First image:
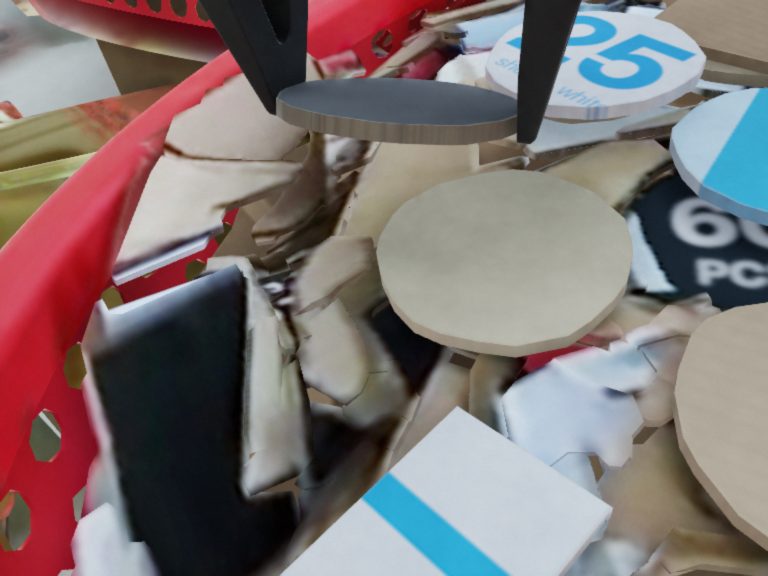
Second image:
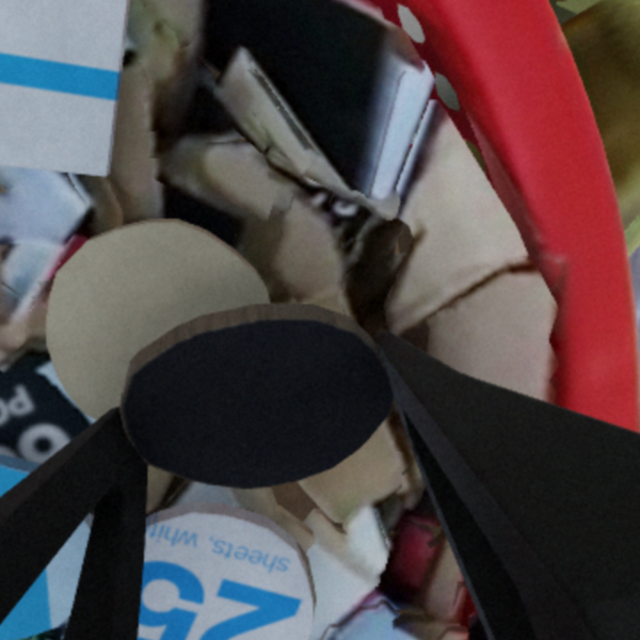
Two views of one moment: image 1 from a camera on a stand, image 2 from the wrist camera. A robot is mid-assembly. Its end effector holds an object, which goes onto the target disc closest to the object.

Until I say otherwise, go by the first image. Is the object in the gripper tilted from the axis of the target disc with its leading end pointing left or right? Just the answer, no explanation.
left
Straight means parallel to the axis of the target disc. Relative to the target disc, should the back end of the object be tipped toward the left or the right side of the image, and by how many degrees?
Toward the left side, 9 degrees
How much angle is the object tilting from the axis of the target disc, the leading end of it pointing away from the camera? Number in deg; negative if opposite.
-19
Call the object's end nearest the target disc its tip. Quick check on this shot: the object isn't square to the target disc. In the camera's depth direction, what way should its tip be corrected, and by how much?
Away from the camera, 19°
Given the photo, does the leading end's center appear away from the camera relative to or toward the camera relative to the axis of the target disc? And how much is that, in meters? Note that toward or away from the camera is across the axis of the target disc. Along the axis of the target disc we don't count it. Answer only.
0.013 m away
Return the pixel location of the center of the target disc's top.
(502, 246)
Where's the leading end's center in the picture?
(401, 114)
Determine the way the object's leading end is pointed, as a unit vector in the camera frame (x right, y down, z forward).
[-0.04, 0.90, 0.44]
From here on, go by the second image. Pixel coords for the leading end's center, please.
(257, 397)
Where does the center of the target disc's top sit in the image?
(159, 335)
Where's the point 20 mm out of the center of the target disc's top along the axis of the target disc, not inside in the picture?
(145, 378)
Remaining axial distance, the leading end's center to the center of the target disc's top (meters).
0.030 m
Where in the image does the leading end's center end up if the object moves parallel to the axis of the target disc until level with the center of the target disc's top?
(253, 329)
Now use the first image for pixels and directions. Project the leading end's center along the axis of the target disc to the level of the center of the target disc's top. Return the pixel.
(414, 218)
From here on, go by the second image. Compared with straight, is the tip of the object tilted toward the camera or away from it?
The tip is tilted 20° toward the camera.
